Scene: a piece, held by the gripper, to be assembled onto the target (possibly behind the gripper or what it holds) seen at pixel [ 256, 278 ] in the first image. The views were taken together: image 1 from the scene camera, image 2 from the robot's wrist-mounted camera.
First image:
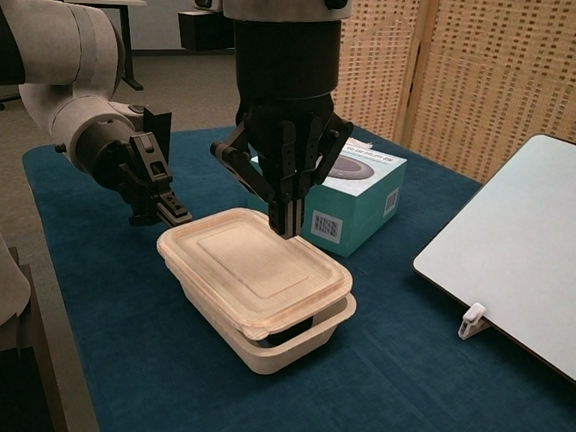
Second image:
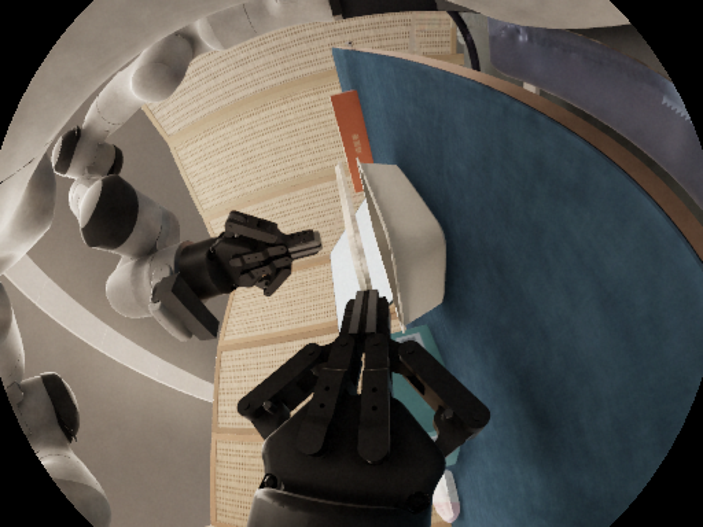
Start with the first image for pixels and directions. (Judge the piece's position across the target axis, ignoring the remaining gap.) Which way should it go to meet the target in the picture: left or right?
Right
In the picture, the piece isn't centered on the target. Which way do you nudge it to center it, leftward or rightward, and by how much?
Rightward, 7 mm
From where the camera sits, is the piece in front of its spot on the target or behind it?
behind
